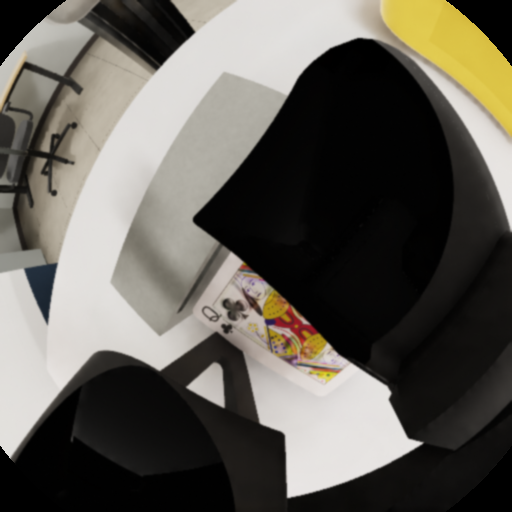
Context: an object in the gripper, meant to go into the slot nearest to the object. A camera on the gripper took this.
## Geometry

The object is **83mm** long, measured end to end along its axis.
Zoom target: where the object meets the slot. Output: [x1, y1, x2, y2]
[100, 110, 410, 420]
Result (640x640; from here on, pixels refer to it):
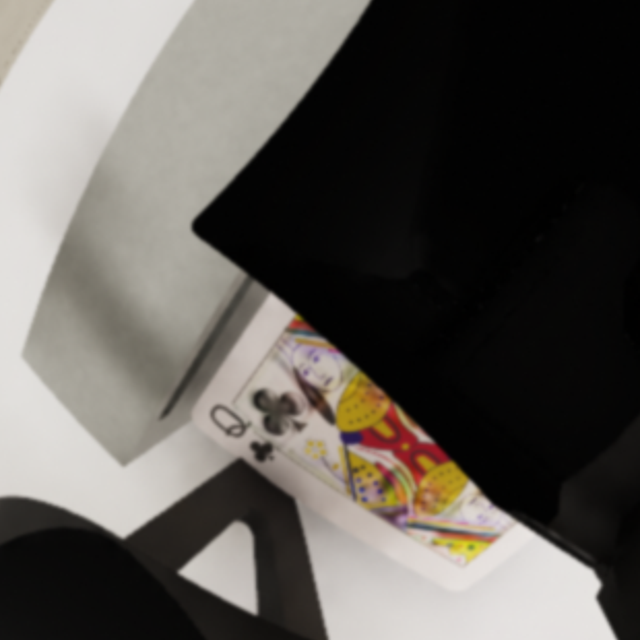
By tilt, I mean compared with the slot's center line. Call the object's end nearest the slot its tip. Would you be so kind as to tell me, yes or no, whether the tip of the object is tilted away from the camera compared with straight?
No
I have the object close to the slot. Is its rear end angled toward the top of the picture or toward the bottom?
Top
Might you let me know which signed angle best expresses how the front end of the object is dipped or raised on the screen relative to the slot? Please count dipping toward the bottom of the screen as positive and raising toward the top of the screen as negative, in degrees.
+2°
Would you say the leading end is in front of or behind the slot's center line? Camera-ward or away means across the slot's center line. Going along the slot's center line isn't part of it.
behind
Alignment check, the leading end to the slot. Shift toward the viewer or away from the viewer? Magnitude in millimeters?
toward, 5 mm
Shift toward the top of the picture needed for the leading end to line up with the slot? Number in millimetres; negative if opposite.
0
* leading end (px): [246, 328]
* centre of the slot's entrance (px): [228, 312]
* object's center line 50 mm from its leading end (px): [435, 465]
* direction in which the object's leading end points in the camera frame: [-0.80, -0.60, 0.01]
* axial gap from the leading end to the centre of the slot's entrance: 4 mm
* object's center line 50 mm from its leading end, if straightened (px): [438, 477]
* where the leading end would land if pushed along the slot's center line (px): [233, 318]
